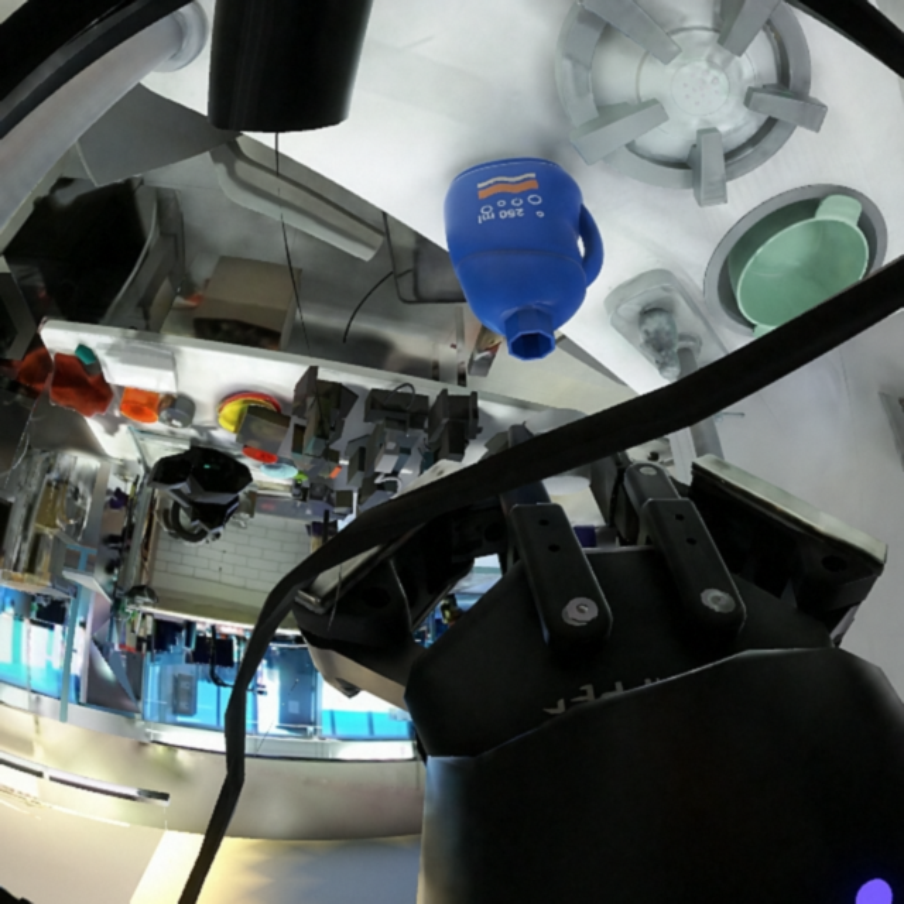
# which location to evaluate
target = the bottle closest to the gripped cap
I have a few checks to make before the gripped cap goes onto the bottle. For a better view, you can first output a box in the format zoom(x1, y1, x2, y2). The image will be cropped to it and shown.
zoom(430, 280, 700, 550)
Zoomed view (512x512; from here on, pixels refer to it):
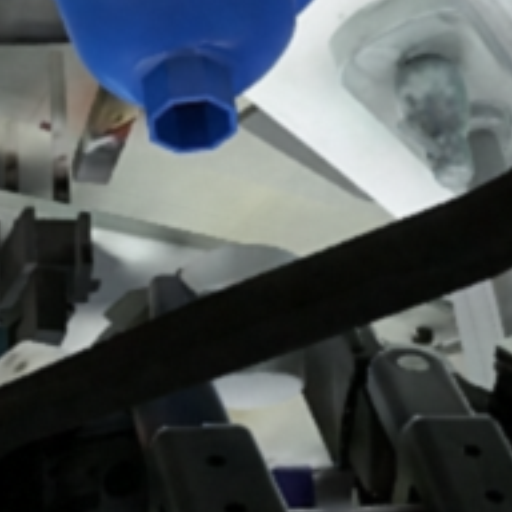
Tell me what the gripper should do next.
Shift the gripped cap 0.0060 m left and 0.0032 m to the near side. Then guide it straight on.
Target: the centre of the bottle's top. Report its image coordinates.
(192, 125)
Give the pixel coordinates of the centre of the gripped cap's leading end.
(243, 275)
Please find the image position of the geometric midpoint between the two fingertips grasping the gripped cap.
(240, 315)
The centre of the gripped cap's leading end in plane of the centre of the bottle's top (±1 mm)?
No
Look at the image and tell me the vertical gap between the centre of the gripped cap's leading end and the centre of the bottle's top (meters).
0.0343 m
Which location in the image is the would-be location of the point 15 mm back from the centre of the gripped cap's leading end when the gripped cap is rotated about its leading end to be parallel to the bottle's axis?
(253, 348)
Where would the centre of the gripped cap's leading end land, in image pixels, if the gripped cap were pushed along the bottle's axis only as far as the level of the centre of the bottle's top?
(222, 131)
